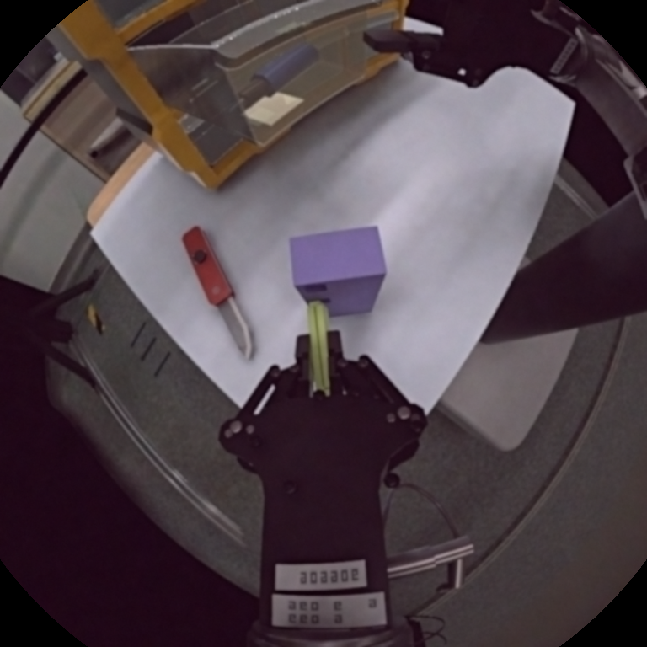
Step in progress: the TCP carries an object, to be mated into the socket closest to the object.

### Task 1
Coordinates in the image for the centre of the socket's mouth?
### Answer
(321, 301)
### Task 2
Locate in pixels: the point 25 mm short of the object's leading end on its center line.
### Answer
(320, 342)
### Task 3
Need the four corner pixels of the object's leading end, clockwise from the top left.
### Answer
(308, 302), (319, 300), (324, 303), (313, 305)
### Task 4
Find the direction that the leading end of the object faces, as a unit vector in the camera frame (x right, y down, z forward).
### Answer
[-0.11, -0.97, 0.22]
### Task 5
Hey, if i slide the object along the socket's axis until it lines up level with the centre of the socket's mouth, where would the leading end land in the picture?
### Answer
(316, 298)
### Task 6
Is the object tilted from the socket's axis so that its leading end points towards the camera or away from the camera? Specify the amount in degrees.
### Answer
3.2° away
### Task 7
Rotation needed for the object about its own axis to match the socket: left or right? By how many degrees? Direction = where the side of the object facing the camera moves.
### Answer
12.0° right
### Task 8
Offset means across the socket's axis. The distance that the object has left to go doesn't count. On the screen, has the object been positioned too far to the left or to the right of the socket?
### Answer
It has been positioned too far to the left.
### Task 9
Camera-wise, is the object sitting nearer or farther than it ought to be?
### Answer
nearer
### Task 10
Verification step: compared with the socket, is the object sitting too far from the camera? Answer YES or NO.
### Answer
NO
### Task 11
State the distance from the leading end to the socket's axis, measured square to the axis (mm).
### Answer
9.0
